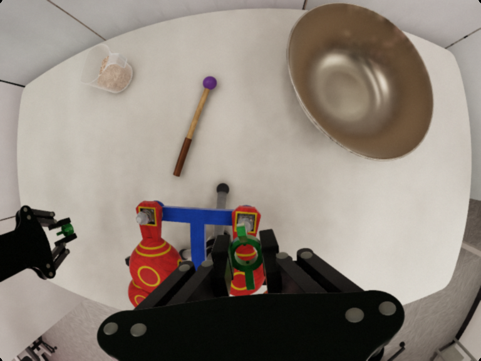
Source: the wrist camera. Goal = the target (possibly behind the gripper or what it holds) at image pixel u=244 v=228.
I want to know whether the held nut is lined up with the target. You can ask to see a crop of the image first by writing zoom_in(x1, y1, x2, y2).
zoom_in(200, 210, 300, 310)
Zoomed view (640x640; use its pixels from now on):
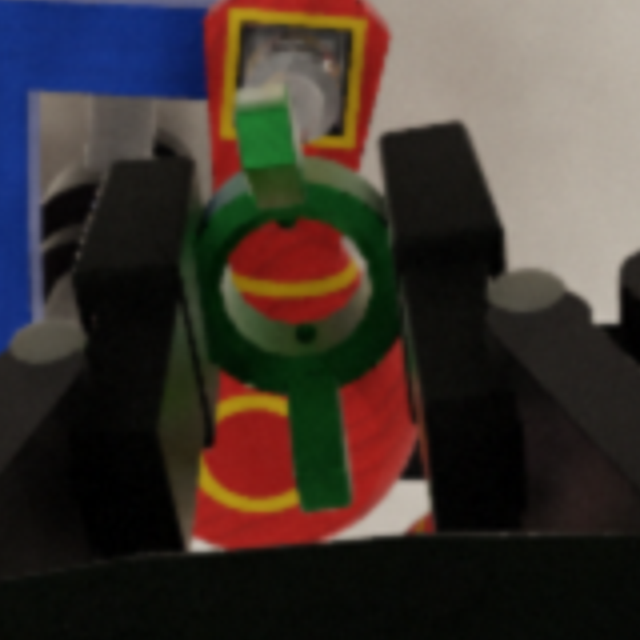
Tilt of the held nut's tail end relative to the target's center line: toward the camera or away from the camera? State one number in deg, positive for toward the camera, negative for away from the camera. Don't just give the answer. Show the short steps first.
If it were straight, the held nut would be seen about 25° from end-on
It's seen about 16° from end-on
Its tail end leans 25 - 16 = 9° toward the camera, so its leading end points away from the camera
So: 9
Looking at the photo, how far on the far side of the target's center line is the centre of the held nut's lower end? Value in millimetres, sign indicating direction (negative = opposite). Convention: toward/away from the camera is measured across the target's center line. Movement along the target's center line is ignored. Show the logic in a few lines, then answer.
Leading end at [297, 255], target at [288, 117]
Gap along the axis ≈ 29.0 mm
Pushed straight on, it lands at [310, 142]
Its miss has a component of 21.6 px away from the camera
Scale that way ≈ 8.78 px/mm
Offset = 21.6 / 8.78 = 2.5 mm
So: 2.5
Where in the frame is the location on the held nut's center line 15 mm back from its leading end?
[295, 308]
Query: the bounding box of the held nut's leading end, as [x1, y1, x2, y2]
[192, 154, 401, 351]
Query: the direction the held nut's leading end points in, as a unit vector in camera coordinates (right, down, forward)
[0.03, 0.06, 1.00]
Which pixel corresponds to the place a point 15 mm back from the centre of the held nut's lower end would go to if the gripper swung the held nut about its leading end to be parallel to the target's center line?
[287, 336]
